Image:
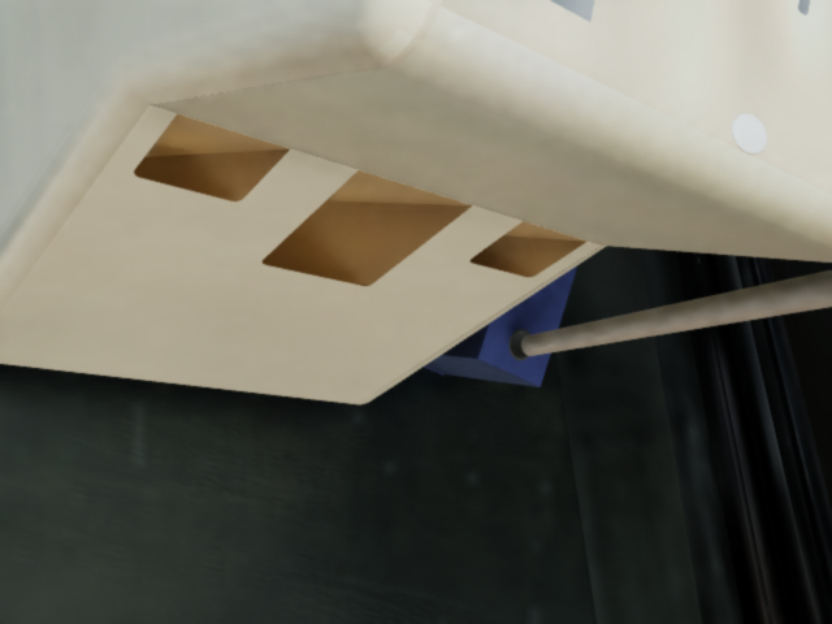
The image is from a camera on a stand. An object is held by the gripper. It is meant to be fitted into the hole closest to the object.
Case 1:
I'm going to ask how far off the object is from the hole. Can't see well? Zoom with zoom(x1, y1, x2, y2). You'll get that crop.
zoom(420, 240, 670, 490)
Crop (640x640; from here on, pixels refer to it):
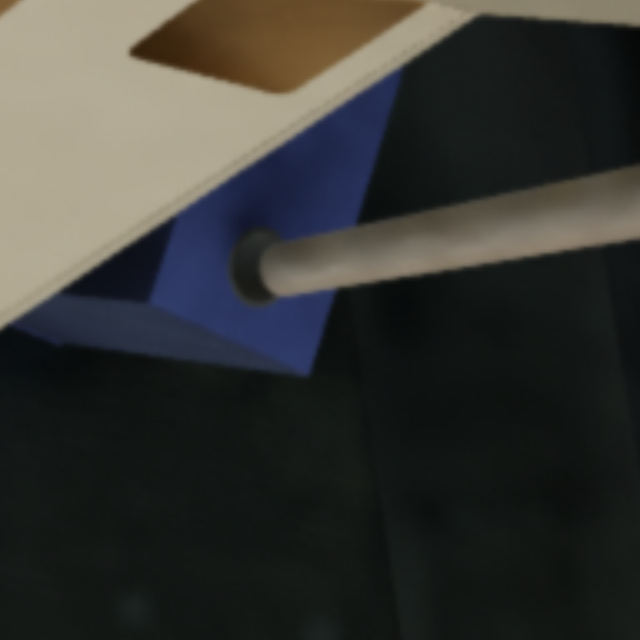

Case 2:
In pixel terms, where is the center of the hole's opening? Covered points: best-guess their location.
(259, 267)

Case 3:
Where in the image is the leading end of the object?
(271, 271)

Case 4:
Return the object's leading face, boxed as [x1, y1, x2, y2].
[253, 245, 289, 297]

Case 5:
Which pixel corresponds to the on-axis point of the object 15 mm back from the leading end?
(443, 239)

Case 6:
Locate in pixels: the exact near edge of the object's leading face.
(252, 269)

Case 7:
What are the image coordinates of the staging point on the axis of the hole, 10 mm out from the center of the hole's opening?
(355, 274)

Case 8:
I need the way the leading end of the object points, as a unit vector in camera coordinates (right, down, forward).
[-0.63, 0.17, 0.76]

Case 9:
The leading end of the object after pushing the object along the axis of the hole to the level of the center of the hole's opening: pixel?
(227, 268)

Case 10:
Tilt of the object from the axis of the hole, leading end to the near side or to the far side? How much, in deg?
6.0 degrees to the near side

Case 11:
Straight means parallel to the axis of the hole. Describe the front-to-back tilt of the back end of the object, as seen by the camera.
Leaning away from the camera

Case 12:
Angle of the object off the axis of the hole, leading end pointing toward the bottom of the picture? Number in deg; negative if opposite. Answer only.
+11.2

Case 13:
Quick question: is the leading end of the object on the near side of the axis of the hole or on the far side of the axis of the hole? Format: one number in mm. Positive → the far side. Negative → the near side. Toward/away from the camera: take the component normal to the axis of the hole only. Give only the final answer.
-2.9

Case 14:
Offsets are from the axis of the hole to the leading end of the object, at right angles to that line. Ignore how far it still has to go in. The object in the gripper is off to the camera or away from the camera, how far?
To the camera, 2.9 mm.
